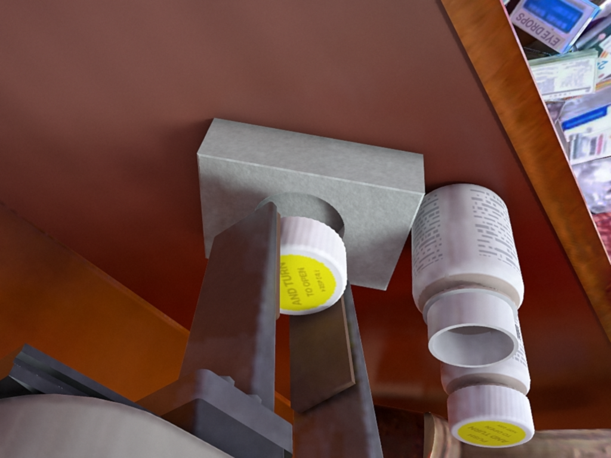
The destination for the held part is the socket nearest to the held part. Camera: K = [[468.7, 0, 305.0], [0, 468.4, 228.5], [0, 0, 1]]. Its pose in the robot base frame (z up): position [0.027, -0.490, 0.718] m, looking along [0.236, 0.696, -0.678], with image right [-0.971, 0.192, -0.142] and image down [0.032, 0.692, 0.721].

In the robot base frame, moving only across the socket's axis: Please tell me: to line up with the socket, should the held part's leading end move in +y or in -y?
+y
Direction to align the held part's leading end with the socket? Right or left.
left
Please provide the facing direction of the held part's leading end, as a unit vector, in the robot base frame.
[0.12, 0.06, -0.99]
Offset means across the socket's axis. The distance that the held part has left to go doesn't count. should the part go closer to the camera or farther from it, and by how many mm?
farther from the camera, 11.8 mm
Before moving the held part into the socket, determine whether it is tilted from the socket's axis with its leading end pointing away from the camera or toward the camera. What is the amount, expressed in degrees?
away, 5 deg
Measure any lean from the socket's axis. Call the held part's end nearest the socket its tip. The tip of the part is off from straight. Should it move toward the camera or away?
toward
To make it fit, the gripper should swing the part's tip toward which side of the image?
Right
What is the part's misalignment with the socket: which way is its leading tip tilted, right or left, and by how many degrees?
Left, 5 degrees
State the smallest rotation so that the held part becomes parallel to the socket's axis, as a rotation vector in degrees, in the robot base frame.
[-3, 7, 0]
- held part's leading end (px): (295, 254)
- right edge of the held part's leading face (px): (344, 261)
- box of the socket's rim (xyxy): [252, 191, 344, 256]
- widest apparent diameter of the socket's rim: 93 px
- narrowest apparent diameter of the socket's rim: 63 px
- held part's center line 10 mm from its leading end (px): (294, 273)
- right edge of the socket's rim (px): (343, 236)
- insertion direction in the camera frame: [0.14, -0.72, 0.68]
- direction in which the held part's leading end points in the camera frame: [0.04, -0.67, 0.74]
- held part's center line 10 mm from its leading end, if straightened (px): (291, 275)
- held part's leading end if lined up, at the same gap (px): (288, 272)
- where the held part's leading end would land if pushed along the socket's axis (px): (305, 208)
